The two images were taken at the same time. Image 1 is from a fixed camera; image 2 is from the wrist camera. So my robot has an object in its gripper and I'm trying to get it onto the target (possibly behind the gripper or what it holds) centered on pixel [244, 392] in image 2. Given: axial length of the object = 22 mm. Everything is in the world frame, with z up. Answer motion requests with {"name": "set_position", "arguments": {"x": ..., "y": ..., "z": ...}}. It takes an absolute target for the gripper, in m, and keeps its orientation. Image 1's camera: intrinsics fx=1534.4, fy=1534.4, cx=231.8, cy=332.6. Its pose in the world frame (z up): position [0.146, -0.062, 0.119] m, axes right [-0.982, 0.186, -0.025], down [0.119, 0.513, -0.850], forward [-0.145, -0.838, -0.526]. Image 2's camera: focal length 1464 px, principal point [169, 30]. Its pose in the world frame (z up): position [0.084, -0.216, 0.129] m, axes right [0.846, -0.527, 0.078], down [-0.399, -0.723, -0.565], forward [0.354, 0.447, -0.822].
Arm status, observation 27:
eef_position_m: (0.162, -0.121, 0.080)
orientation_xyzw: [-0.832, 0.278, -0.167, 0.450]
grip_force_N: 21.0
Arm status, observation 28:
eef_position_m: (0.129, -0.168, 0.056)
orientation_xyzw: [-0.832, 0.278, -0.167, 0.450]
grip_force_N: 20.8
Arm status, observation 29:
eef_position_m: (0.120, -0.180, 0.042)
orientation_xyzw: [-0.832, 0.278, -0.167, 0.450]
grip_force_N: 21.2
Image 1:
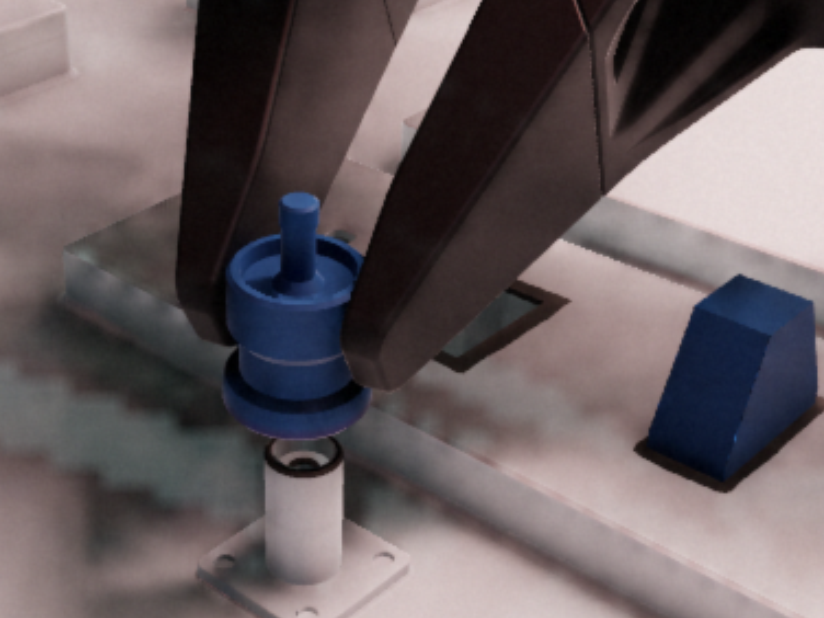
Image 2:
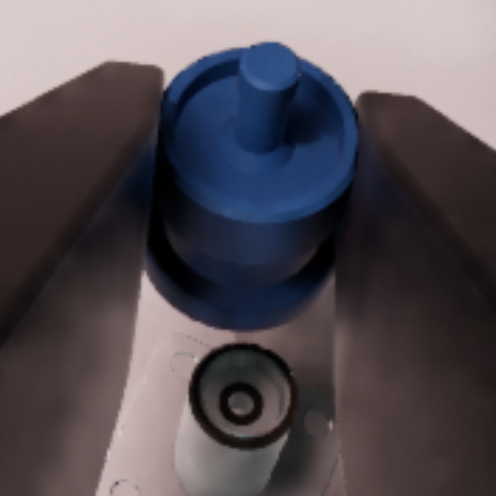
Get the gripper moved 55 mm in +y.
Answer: {"name": "set_position", "arguments": {"x": 0.120, "y": -0.125, "z": 0.042}}
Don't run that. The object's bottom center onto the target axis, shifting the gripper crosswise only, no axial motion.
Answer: {"name": "set_position", "arguments": {"x": 0.118, "y": -0.187, "z": 0.042}}
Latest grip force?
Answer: 21.2 N
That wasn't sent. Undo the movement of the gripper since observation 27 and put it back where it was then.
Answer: {"name": "set_position", "arguments": {"x": 0.162, "y": -0.121, "z": 0.080}}
